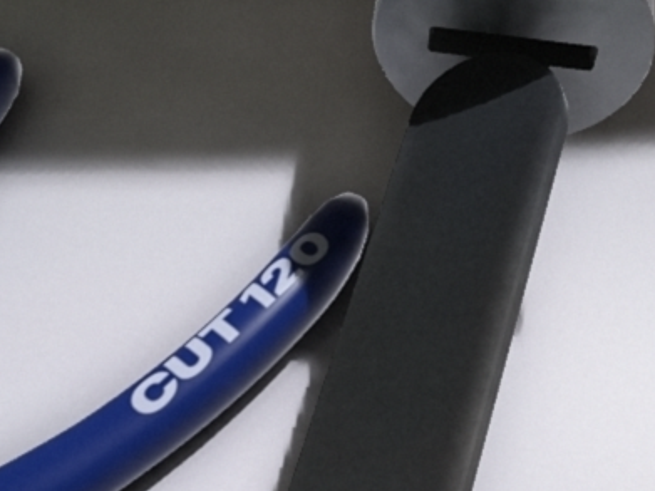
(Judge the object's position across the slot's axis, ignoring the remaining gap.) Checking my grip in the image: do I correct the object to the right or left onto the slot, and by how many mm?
Right, 1 mm
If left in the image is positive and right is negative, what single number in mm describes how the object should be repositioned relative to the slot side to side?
-1 mm
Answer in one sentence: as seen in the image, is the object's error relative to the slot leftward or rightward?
Its error is leftward.
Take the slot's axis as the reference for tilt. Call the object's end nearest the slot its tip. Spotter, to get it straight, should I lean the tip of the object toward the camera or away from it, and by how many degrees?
Away from the camera, 9°
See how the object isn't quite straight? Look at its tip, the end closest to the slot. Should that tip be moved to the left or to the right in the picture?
Left
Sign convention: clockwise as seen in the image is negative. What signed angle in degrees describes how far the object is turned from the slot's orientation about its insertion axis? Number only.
23
